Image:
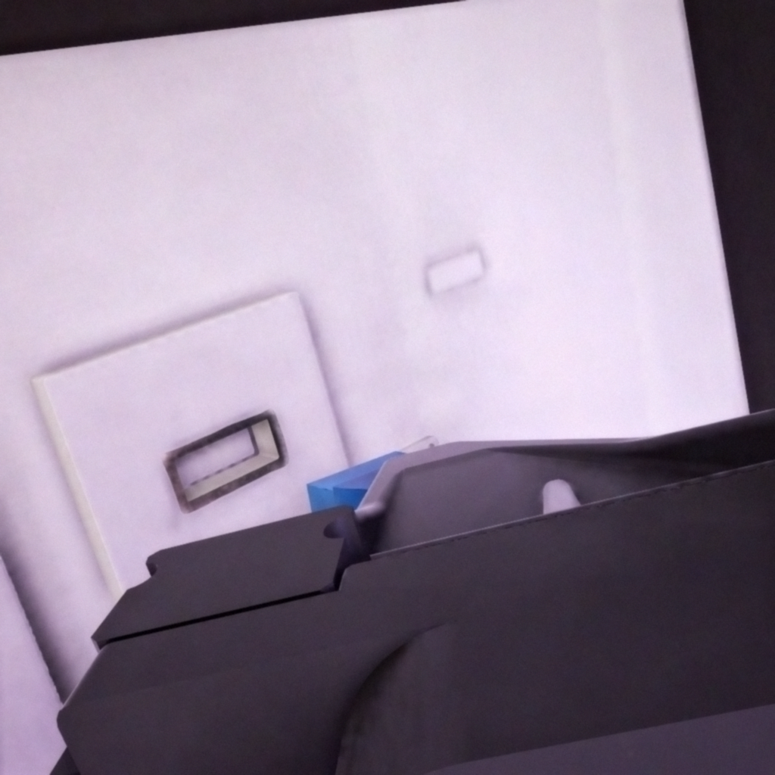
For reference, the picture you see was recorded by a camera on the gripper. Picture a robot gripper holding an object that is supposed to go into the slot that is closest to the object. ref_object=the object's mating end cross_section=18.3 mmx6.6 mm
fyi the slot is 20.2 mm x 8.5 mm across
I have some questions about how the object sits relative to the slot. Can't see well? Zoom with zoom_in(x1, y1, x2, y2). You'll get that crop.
zoom_in(80, 290, 420, 630)
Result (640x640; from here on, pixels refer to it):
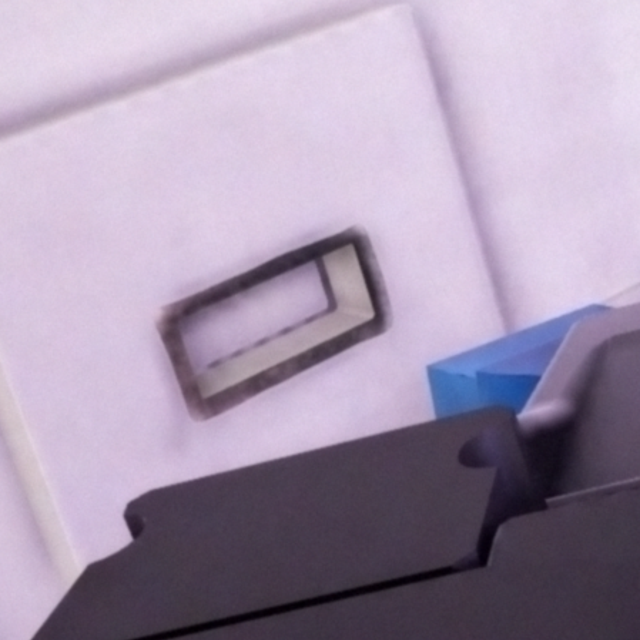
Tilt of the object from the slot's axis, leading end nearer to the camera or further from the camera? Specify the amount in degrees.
Nearer, 1 degree
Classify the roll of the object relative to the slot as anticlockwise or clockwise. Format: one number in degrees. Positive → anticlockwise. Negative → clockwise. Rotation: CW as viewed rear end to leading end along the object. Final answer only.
-7
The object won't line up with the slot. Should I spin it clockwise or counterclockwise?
Spin it 7° counterclockwise.
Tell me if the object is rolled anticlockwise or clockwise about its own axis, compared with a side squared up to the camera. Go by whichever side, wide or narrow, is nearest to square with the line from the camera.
Anticlockwise
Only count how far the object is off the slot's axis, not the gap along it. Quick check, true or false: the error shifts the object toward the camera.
False
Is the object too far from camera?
Yes
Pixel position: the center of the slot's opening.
(281, 319)
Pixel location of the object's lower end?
(519, 369)
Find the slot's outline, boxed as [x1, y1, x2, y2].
[174, 239, 380, 403]
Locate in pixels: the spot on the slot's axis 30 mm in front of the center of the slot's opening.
(449, 357)
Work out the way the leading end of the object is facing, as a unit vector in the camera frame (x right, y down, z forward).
[-0.61, -0.05, 0.79]
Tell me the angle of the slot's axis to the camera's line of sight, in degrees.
28 degrees
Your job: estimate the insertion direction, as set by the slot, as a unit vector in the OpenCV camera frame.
[-0.61, -0.04, 0.79]
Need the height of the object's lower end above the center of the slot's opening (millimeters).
26.9 mm
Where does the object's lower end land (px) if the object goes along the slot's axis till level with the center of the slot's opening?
(365, 334)
